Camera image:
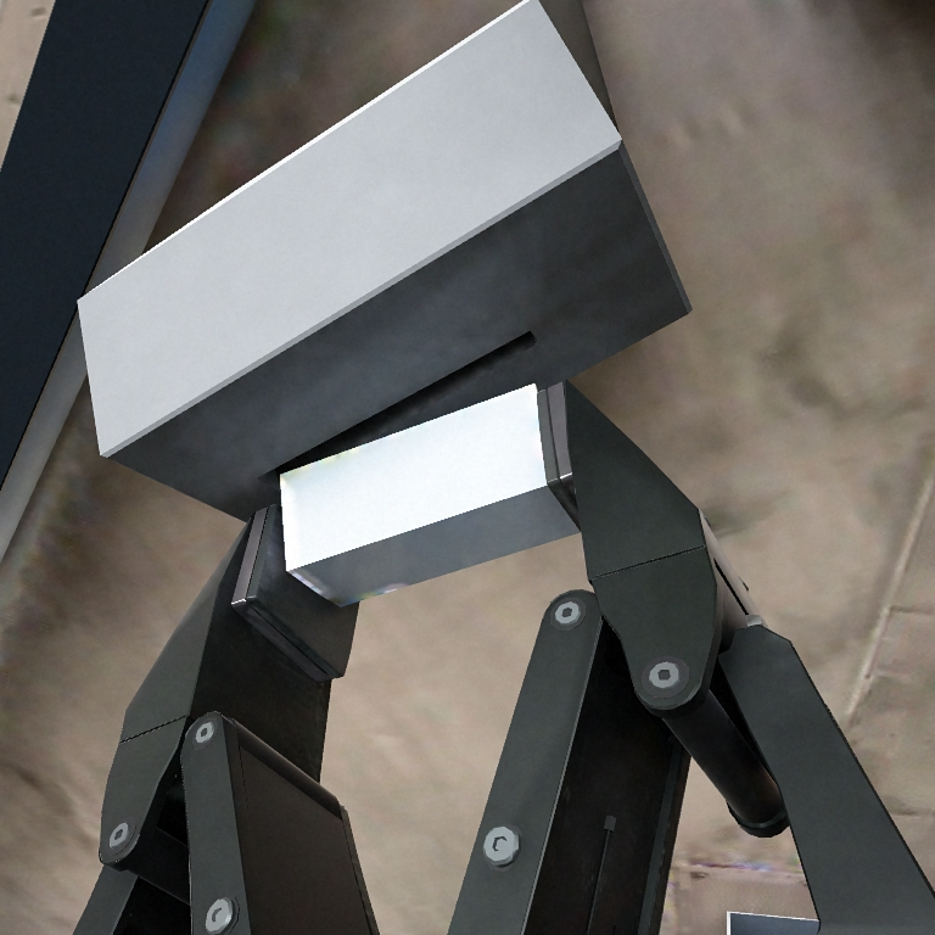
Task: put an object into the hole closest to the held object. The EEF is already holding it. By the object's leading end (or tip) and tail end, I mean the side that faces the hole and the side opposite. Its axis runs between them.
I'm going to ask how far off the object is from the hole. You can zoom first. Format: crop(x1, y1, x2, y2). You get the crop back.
crop(200, 220, 650, 670)
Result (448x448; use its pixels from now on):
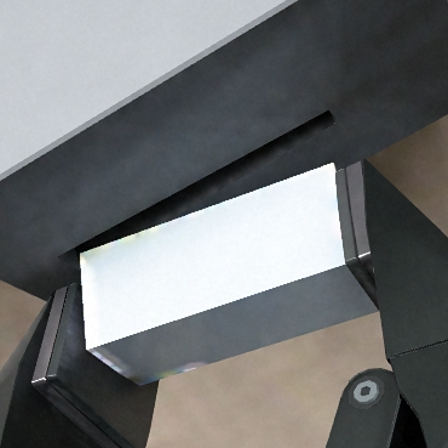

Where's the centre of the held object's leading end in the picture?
[201, 210]

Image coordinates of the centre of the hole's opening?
[193, 191]

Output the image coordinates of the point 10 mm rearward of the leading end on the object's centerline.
[206, 262]

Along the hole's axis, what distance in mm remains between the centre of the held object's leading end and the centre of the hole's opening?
5.1 mm

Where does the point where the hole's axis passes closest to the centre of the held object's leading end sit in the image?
[201, 215]

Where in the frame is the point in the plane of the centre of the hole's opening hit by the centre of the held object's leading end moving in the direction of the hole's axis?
[193, 186]

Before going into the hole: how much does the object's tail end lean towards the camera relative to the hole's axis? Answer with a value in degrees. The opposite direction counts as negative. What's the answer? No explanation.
2

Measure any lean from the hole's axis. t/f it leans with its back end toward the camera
true

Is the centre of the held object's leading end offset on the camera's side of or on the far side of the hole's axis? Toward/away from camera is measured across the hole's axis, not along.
camera's side

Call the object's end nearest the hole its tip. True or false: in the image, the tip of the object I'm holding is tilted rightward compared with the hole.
True

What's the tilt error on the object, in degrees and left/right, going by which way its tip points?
11° right

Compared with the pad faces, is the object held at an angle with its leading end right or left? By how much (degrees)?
right, 1 deg
